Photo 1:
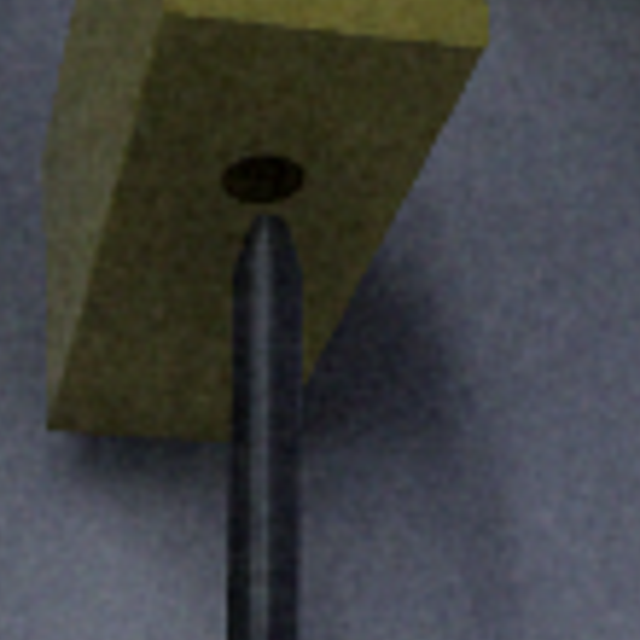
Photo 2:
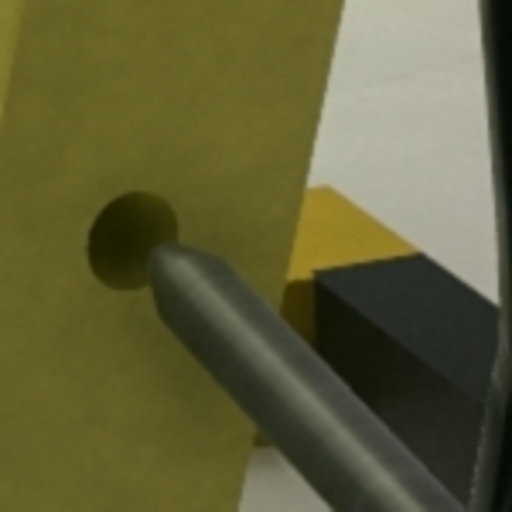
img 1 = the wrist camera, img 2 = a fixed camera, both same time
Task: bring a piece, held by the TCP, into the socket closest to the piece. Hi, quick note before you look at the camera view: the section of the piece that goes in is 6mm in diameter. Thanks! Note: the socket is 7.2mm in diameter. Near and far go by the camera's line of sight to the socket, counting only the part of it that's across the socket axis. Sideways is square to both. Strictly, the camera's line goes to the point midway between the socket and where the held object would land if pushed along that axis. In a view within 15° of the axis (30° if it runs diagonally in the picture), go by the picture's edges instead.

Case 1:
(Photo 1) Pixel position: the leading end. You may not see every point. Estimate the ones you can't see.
(268, 218)

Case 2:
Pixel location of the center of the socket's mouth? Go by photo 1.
(263, 179)

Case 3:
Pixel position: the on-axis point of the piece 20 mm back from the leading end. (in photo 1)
(265, 445)

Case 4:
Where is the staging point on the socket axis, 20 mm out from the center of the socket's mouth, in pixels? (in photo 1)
(276, 386)

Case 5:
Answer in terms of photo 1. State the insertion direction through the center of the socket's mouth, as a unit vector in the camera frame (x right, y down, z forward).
[-0.05, -0.94, 0.33]

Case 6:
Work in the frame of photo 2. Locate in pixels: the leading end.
(164, 258)

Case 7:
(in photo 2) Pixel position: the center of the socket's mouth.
(133, 241)

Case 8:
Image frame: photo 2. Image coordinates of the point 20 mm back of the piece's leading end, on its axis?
(300, 405)

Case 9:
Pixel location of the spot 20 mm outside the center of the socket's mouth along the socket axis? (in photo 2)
(286, 331)

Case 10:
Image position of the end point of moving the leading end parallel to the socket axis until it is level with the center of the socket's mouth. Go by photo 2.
(136, 242)

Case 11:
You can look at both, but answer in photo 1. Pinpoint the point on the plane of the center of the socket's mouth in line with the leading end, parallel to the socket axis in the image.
(266, 180)

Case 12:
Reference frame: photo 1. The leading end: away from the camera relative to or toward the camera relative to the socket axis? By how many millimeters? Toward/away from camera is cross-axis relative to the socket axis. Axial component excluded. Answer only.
0 mm

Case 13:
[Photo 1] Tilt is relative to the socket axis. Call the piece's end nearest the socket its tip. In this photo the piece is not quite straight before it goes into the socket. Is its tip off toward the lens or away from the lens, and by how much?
Toward the lens, 10°

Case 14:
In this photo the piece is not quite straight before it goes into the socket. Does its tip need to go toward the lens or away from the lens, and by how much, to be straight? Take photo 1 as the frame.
Away from the lens, 10°

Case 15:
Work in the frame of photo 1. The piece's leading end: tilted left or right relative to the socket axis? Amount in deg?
right, 4 deg

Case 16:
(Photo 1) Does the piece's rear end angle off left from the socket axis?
yes

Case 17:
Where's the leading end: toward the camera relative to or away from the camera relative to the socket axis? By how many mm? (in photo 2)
0 mm
